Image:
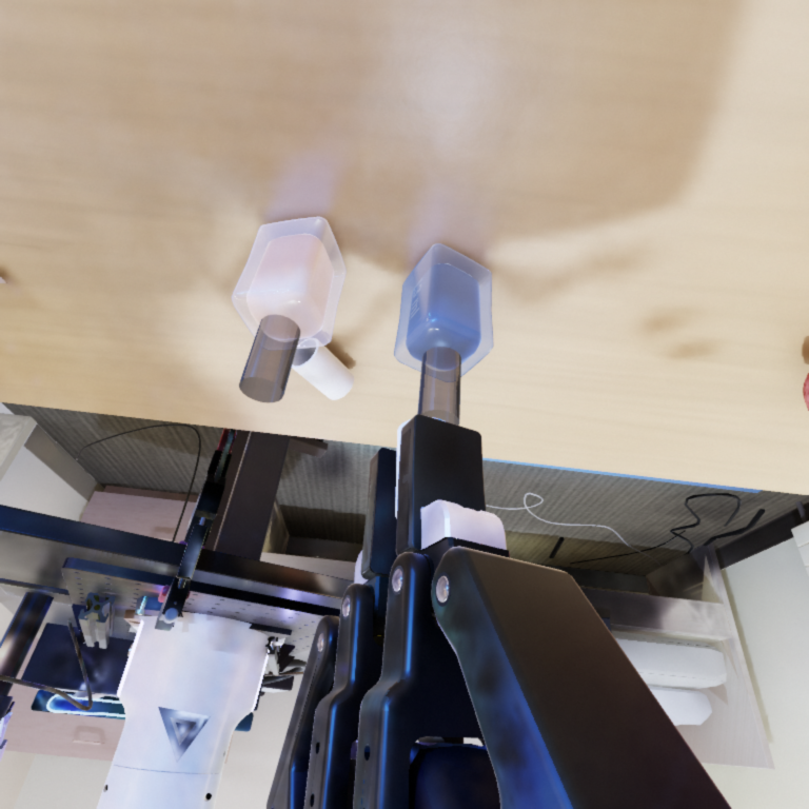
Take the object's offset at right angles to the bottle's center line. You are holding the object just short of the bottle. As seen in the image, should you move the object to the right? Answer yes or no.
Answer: Yes
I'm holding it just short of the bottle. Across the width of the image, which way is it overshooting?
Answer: To the left.
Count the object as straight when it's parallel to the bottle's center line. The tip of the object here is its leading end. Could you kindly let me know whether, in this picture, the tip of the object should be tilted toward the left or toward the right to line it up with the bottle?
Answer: The tip should be tilted toward the right.
